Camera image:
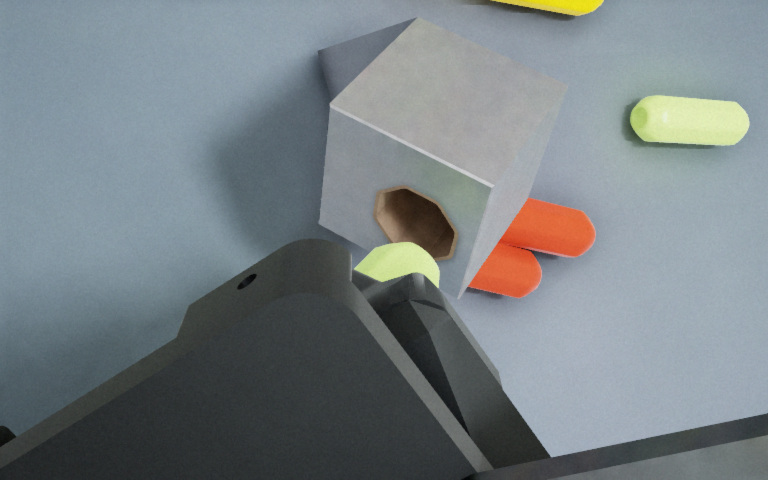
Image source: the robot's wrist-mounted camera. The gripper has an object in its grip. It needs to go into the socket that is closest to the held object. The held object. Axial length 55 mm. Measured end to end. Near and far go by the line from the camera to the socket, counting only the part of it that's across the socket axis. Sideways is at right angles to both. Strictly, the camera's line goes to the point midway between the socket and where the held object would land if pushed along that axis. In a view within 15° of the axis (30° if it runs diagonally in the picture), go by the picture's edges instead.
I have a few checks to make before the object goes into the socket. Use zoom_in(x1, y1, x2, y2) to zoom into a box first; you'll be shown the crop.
zoom_in(280, 90, 540, 350)
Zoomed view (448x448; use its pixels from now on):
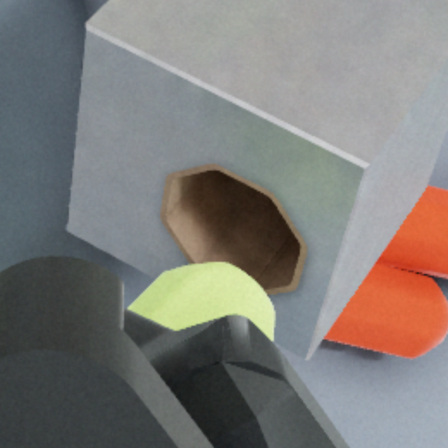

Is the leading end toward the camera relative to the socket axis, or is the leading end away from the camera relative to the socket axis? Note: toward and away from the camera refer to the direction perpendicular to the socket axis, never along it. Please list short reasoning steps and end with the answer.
Leading end at x=243, y=292, socket at x=231, y=232
Gap along the axis ≈ 13.1 mm
Pushed straight in, it lands at x=288, y=232
Its miss has a component of 35.5 px toward the camera
Scale that way ≈ 4.51 px/mm
Offset = 35.5 / 4.51 = 7.9 mm
Final answer: toward

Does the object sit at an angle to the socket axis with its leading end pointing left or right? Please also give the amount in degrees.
right, 6 degrees

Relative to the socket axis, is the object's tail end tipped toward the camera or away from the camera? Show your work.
If it were straight, the object would be seen about 53° from end-on
It's seen about 65° from end-on
Its tail end leans 65 - 53 = 12° away from the camera, so its leading end points toward the camera
Final answer: away
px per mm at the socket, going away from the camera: 4.4
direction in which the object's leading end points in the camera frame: [0.65, -0.65, 0.40]
